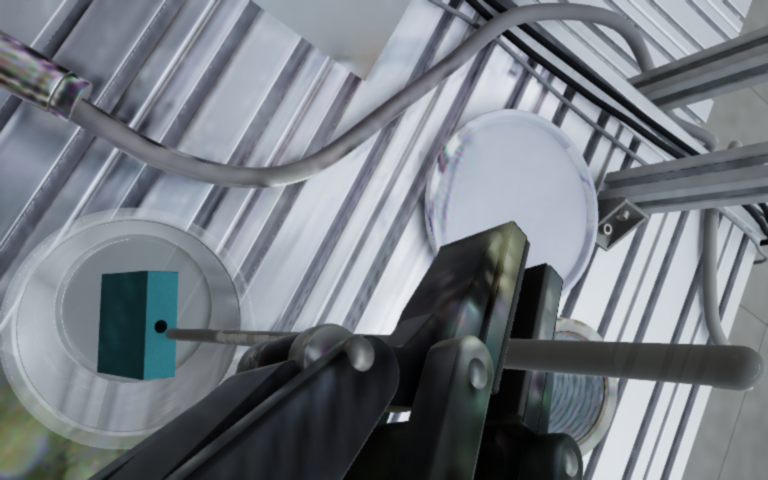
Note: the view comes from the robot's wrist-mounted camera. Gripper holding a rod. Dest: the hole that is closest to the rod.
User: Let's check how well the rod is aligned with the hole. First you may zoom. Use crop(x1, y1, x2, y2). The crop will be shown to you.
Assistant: crop(130, 280, 230, 380)
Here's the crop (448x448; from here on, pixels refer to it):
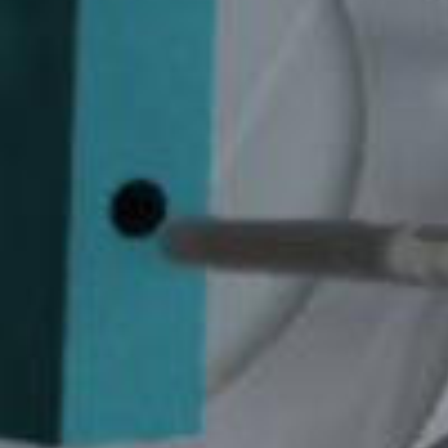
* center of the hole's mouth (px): (138, 208)
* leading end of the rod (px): (180, 241)
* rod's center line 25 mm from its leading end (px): (255, 246)
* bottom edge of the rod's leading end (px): (177, 265)
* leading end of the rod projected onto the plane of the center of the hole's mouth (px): (174, 241)
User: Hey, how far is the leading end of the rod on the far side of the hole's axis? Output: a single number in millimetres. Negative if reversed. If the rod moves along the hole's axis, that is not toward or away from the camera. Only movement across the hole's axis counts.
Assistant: 4.4
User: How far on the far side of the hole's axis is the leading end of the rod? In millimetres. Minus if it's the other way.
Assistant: 4.4
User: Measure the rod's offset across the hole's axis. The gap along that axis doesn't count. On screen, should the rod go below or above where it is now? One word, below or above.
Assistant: above
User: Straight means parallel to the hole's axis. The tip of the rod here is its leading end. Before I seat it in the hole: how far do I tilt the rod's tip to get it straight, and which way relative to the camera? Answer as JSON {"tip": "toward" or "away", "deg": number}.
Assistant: {"tip": "toward", "deg": 13}
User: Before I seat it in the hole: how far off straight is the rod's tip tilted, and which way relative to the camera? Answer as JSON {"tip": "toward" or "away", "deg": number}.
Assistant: {"tip": "away", "deg": 13}
